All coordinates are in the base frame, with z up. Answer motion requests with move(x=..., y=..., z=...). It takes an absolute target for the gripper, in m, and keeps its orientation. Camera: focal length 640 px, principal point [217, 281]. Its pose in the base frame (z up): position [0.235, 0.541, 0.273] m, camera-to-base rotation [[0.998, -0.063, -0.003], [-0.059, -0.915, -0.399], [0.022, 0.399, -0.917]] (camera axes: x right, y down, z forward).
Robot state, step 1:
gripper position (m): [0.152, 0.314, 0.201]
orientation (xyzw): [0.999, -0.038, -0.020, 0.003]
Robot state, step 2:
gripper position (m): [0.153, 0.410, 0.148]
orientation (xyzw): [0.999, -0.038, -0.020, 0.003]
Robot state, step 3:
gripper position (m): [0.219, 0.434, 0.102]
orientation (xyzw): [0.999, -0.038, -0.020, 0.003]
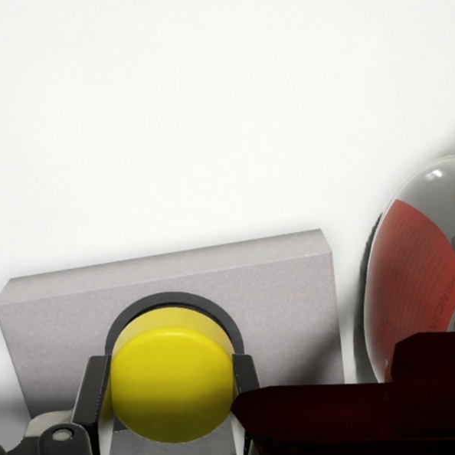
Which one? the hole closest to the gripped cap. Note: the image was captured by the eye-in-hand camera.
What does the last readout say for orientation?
[0.999, -0.038, -0.020, 0.003]

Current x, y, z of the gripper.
[0.219, 0.434, 0.102]

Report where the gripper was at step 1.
[0.152, 0.314, 0.201]
